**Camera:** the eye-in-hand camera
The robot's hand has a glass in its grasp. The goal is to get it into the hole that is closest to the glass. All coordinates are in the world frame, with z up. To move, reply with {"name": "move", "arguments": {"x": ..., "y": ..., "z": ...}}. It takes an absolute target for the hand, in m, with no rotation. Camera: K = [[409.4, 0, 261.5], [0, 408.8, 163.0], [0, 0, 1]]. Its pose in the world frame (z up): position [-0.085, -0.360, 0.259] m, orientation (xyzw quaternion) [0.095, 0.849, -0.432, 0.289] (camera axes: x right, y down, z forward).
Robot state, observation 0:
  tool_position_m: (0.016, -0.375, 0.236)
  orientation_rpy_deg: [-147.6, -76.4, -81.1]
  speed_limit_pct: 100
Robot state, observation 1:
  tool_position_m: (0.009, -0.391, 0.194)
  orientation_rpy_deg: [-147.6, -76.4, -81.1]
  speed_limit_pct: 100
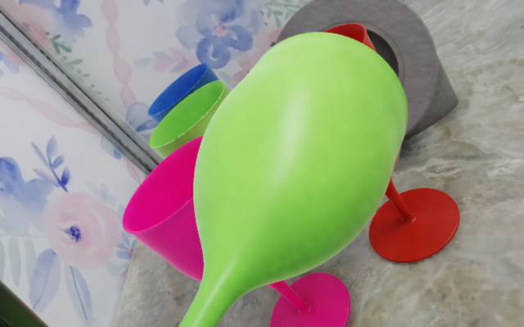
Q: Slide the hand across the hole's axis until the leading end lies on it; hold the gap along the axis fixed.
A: {"name": "move", "arguments": {"x": 0.013, "y": -0.390, "z": 0.191}}

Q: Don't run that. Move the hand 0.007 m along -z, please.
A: {"name": "move", "arguments": {"x": 0.009, "y": -0.391, "z": 0.187}}
